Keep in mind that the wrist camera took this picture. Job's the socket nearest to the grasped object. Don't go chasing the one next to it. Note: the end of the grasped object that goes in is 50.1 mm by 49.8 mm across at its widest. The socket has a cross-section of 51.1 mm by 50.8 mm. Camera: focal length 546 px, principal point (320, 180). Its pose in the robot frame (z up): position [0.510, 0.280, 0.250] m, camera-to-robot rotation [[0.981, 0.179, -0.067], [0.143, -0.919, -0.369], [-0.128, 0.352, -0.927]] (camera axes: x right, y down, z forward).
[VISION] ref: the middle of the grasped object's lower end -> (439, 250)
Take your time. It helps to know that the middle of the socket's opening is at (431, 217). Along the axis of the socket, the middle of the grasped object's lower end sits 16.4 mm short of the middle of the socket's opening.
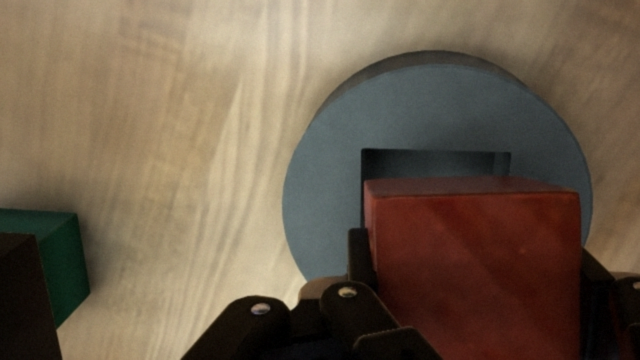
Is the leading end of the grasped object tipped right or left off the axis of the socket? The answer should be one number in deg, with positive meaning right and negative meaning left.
-7
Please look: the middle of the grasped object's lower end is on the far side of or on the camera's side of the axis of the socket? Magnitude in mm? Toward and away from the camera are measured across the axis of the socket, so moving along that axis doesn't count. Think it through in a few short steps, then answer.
Leading end at (439, 250), socket at (431, 217)
Gap along the axis ≈ 16.4 mm
Pushed straight in, it lands at (436, 229)
Its miss has a component of 12.1 px away from the camera
Scale that way ≈ 2.53 px/mm
Offset = 12.1 / 2.53 = 4.8 mm
So: 4.8 mm to the far side
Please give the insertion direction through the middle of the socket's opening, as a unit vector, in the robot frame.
[0.00, 0.00, -1.00]
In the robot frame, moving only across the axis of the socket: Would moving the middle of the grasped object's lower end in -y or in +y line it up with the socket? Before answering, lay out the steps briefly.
Move right ≈ -1.2 mm, along [0.94, 0.35, 0.00]
Move away from the camera ≈ -4.8 mm, along [0.35, -0.94, 0.00]
y: -1.2 × 0.35 + -4.8 × -0.94 = 4.1 mm
So: +y
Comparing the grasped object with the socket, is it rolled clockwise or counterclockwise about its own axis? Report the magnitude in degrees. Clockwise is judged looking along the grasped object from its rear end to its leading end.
3° counterclockwise
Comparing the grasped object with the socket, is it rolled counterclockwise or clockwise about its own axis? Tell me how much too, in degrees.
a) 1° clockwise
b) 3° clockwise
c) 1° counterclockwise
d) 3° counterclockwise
d
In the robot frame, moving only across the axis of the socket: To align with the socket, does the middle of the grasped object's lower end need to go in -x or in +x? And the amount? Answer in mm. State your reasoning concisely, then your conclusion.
Move right ≈ -1.2 mm, along [0.94, 0.35, 0.00]
Move away from the camera ≈ -4.8 mm, along [0.35, -0.94, 0.00]
x: -1.2 × 0.94 + -4.8 × 0.35 = -2.8 mm
So: 2.8 mm -x
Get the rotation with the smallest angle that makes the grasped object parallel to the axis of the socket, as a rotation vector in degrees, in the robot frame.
[16, -2, 0]
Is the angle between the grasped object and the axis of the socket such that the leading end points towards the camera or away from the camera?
Away
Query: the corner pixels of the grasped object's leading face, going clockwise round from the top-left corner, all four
(363, 178), (515, 174), (515, 322), (367, 324)
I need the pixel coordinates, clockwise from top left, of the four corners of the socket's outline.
(361, 148), (512, 151), (497, 283), (359, 276)
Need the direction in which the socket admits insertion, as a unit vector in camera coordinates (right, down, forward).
[0.13, -0.35, 0.93]
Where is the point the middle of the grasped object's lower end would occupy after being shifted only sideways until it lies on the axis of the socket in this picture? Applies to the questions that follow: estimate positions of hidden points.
(434, 238)
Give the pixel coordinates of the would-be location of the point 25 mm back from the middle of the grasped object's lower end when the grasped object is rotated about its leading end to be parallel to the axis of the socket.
(446, 291)
